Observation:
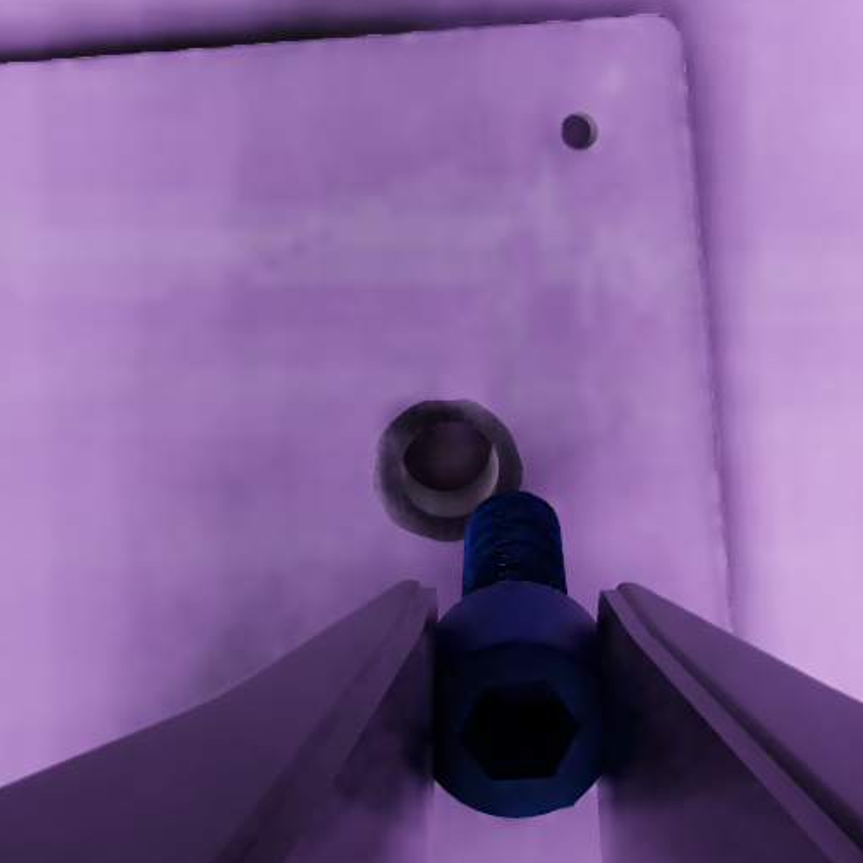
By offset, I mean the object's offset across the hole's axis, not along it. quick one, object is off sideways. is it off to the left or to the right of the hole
to the right
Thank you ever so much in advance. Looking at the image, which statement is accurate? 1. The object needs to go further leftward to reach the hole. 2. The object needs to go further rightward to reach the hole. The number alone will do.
1
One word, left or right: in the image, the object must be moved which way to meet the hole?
left
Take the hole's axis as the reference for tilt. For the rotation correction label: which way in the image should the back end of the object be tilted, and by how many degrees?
Right, 4°
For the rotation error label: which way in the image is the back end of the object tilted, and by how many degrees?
Left, 4°
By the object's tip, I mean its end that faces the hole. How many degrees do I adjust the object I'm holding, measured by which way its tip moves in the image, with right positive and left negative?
-4°
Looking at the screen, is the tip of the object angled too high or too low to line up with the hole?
Too high
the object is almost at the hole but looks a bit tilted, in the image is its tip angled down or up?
its tip is angled up.
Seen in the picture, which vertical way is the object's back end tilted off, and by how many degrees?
Down, 10°
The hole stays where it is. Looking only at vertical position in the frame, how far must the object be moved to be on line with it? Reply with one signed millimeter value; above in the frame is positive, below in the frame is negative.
+3.7 mm
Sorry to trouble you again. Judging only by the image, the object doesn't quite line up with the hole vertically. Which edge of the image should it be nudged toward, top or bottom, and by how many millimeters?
Top, 3.7 mm
